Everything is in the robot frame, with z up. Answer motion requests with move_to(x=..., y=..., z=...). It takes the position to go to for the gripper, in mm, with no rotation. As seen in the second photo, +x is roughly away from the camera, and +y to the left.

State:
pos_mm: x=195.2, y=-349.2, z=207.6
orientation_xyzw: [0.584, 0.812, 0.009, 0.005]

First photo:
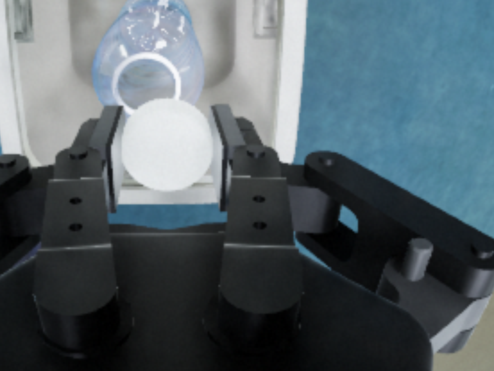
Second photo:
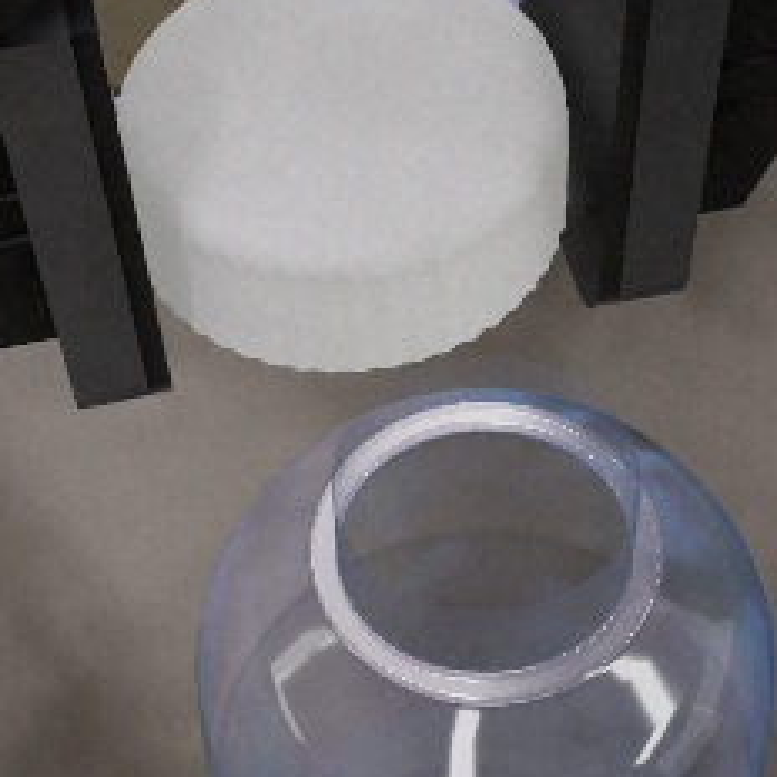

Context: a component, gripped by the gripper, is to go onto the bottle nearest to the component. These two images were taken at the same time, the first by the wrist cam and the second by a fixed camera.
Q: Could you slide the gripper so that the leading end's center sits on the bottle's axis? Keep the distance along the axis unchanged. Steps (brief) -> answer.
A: Now at x=195.2, y=-349.2, z=207.6
Move by x=-3.2, y=-10.2, z=0.0
x: 195.2 - 3.2 = 192.0
y: -349.2 - 10.2 = -359.4
z: 207.6 + 0.0 = 207.6
Final answer: move_to(x=192.0, y=-359.4, z=207.6)
